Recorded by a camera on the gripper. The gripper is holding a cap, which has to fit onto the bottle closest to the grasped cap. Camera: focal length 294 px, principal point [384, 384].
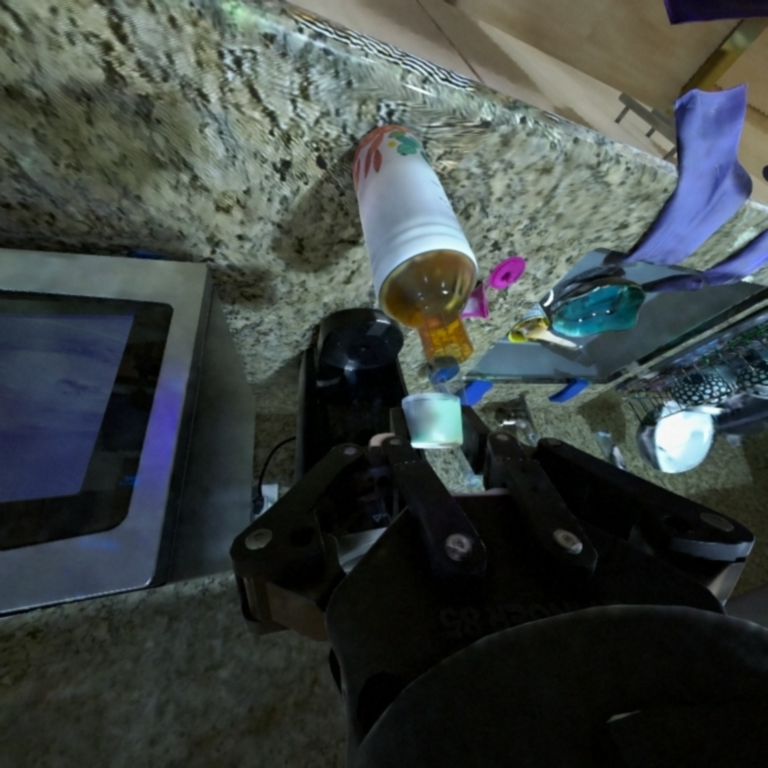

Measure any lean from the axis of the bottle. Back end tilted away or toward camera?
away

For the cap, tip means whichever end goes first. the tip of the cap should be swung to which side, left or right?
left

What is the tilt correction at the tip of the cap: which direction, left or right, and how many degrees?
Left, 12.7°

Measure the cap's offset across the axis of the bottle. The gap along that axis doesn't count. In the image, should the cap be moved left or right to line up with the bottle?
Right

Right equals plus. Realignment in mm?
17 mm

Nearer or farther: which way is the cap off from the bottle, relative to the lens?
Farther

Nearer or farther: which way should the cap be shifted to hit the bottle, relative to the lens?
Nearer

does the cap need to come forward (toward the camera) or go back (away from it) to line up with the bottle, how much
forward, 6 mm
